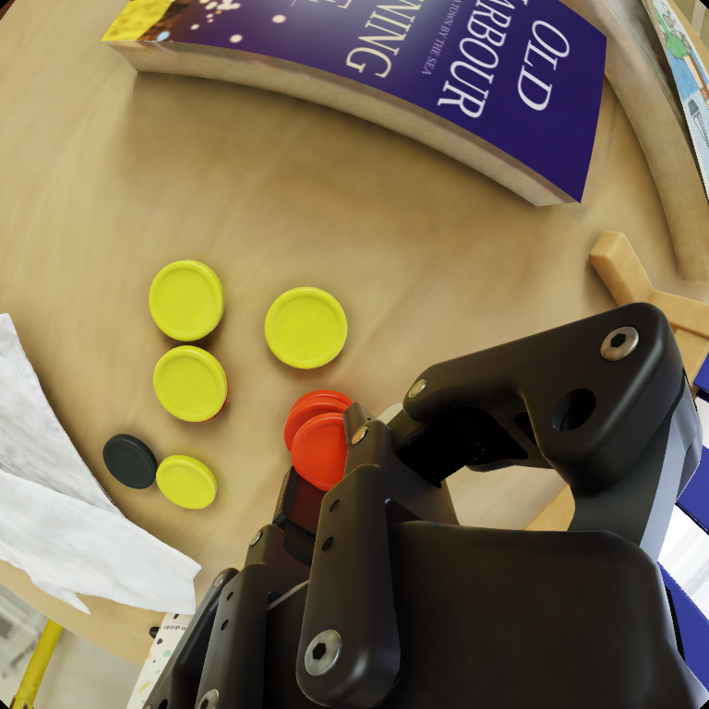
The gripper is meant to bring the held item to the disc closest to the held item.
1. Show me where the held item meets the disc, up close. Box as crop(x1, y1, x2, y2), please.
crop(230, 340, 400, 510)
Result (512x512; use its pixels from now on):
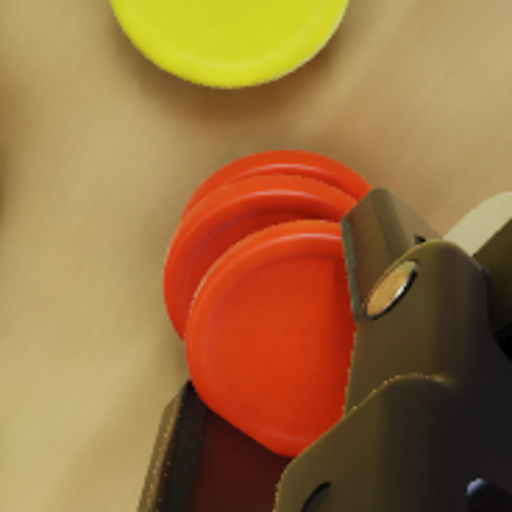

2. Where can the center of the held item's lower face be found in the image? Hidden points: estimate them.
[311, 335]

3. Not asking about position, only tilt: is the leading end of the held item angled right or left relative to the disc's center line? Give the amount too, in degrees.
Right, 1°

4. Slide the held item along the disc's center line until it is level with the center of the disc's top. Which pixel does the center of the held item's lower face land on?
[308, 299]

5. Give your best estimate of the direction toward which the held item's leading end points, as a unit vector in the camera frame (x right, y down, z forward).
[-0.08, -0.12, 0.99]

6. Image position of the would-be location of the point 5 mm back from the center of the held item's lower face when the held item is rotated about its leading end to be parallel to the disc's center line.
[313, 357]

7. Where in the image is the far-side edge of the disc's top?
[286, 388]

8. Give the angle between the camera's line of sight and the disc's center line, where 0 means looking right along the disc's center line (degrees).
32°

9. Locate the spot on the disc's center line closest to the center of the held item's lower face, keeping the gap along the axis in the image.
[280, 330]

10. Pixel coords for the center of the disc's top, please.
[279, 295]

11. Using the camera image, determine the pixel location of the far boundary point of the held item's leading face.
[318, 441]

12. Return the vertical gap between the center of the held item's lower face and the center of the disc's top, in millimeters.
8.7 mm

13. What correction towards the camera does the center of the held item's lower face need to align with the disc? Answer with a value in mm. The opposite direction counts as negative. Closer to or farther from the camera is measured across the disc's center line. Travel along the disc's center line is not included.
1.1

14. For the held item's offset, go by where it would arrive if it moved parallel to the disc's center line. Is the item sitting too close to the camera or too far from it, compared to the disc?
Too far

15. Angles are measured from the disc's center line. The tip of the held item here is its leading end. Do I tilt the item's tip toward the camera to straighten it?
Yes.

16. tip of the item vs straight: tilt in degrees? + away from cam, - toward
+11°
